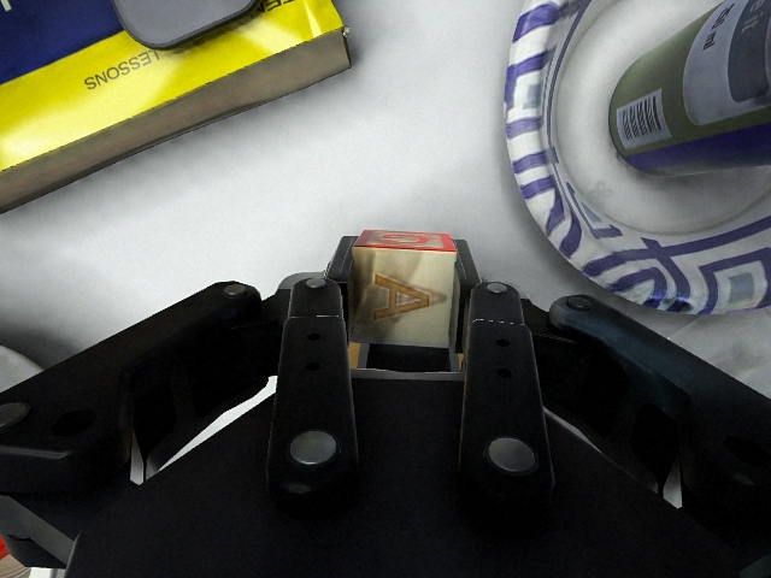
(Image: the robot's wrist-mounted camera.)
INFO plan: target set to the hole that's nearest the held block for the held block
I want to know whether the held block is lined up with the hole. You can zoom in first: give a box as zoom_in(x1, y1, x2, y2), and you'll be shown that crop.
zoom_in(270, 160, 570, 460)
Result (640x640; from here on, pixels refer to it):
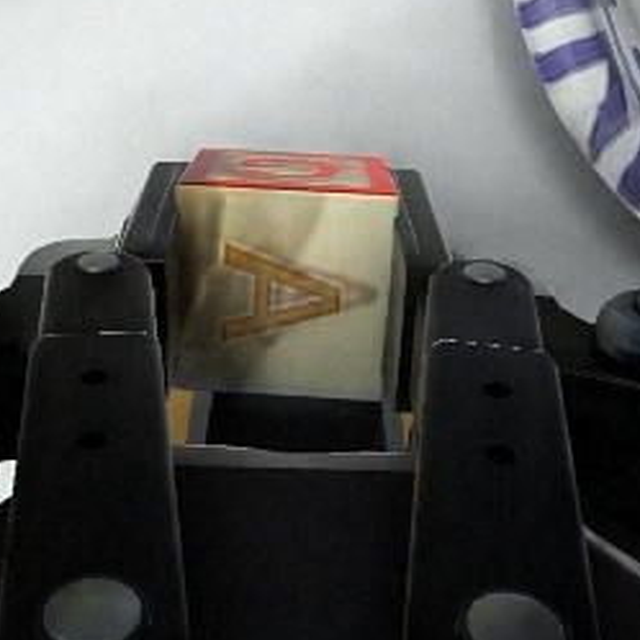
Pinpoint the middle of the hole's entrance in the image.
x=295, y=449
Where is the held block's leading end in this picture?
x=278, y=358
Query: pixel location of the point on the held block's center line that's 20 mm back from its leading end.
x=285, y=236
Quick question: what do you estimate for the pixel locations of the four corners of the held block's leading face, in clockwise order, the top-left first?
x=194, y=321, x=370, y=332, x=382, y=404, x=169, y=390
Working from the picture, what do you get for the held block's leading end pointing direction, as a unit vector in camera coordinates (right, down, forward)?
[-0.04, 0.96, 0.29]
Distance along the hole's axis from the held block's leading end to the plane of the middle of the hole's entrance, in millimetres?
21 mm
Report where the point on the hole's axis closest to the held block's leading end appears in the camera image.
x=304, y=352
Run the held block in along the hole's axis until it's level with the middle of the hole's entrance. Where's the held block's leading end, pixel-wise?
x=271, y=456
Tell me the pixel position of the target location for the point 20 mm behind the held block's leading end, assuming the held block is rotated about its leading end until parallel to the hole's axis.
x=286, y=249
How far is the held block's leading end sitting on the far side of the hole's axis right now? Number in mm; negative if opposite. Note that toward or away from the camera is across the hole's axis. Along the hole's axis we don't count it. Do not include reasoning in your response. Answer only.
-2
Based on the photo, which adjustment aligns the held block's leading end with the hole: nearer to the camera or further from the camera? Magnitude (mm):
2 mm further
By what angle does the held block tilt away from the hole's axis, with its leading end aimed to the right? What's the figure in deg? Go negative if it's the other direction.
1
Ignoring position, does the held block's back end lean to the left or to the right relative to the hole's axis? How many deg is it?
1° left
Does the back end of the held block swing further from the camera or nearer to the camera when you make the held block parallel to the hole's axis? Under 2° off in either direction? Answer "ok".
Nearer
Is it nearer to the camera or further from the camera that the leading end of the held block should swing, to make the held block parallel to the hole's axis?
Further
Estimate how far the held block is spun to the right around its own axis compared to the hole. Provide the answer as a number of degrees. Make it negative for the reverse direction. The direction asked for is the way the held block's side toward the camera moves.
-1
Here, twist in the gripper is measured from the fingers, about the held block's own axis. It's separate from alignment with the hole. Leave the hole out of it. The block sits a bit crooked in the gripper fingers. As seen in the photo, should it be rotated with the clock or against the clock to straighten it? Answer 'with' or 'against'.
against
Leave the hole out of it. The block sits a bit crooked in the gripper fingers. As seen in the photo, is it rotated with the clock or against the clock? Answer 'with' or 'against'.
with
